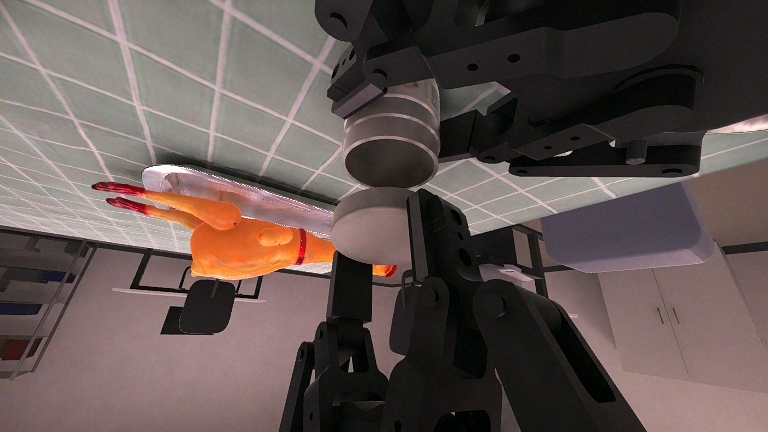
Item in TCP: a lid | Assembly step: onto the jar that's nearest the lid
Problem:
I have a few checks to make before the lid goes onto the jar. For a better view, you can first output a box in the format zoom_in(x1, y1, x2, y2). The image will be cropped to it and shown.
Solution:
zoom_in(260, 80, 450, 270)
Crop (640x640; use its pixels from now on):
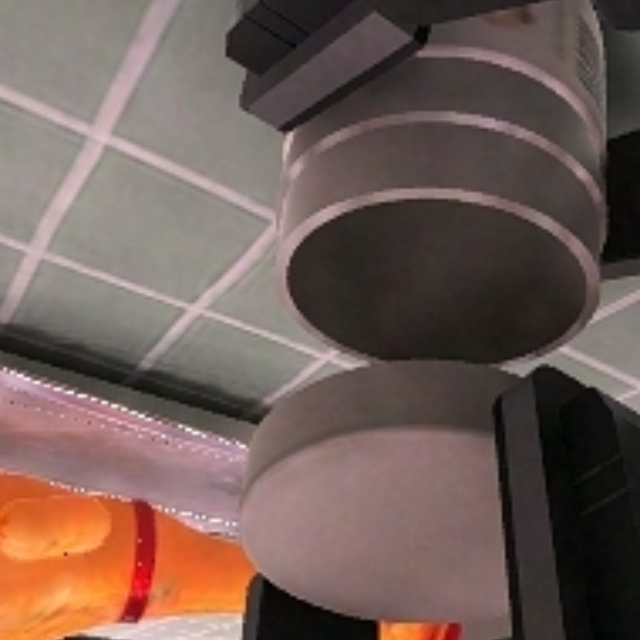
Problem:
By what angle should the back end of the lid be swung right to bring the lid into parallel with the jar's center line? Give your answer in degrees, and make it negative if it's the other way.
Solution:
-3
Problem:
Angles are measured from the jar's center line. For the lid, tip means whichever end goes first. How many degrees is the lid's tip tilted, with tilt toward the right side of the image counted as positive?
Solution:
-3°
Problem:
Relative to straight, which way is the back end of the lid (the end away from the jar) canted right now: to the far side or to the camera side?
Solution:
Camera side
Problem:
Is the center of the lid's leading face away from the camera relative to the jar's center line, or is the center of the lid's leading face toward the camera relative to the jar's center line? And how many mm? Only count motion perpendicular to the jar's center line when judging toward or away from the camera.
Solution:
away, 16.3 mm
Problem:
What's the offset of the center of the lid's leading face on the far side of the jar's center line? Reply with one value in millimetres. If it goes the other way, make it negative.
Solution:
+16.3
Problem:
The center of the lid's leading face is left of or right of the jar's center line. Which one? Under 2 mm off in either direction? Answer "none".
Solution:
none
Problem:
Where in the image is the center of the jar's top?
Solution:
(436, 298)
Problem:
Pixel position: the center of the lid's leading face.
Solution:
(425, 479)
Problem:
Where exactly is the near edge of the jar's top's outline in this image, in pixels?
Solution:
(442, 188)
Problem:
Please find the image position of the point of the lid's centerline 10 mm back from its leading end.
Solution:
(424, 536)
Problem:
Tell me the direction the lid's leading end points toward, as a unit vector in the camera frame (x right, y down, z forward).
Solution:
[0.01, -0.80, 0.59]
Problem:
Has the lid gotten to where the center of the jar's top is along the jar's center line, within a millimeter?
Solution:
no
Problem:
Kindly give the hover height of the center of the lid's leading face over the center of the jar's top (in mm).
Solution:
21.5 mm
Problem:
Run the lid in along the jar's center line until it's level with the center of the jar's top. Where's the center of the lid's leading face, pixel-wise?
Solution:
(432, 354)
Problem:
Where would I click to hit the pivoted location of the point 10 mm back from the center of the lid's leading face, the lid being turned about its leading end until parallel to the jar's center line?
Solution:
(421, 543)
